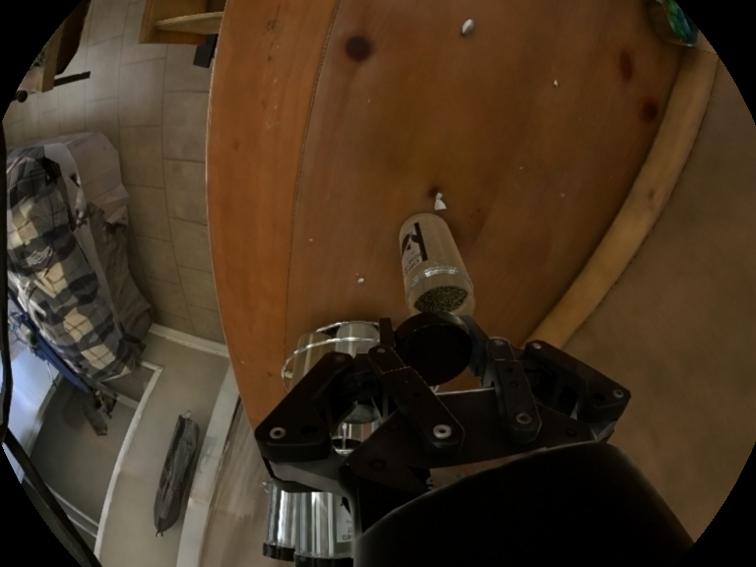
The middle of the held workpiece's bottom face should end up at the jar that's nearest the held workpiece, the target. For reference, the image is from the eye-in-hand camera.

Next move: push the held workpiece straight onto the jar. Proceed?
No. Tilt the held workpiece's tail end 6 degrees to the left and 12 degrees further from the camera, pivoting on its leading end. Move the held workpiece 11.8 mm to the right and 6.3 mm nearer to the camera. Then guide it straight on.
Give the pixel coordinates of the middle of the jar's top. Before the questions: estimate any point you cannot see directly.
[443, 310]
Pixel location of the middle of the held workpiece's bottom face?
[429, 344]
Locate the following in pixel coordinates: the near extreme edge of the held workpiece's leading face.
[421, 312]
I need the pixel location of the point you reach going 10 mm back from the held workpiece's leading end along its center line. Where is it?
[432, 355]
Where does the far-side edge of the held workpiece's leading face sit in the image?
[435, 371]
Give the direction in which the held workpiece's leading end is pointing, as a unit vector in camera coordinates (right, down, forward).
[-0.05, -0.44, 0.90]
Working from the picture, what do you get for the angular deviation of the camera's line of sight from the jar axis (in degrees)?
46
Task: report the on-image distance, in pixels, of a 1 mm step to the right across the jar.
1.7
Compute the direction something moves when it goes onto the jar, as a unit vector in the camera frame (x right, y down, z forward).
[0.00, -0.63, 0.78]
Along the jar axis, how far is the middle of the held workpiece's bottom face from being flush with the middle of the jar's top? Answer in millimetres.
18.0 mm
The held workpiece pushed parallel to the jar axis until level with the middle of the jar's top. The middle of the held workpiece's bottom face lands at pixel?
[425, 321]
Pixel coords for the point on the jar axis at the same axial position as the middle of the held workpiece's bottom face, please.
[448, 333]
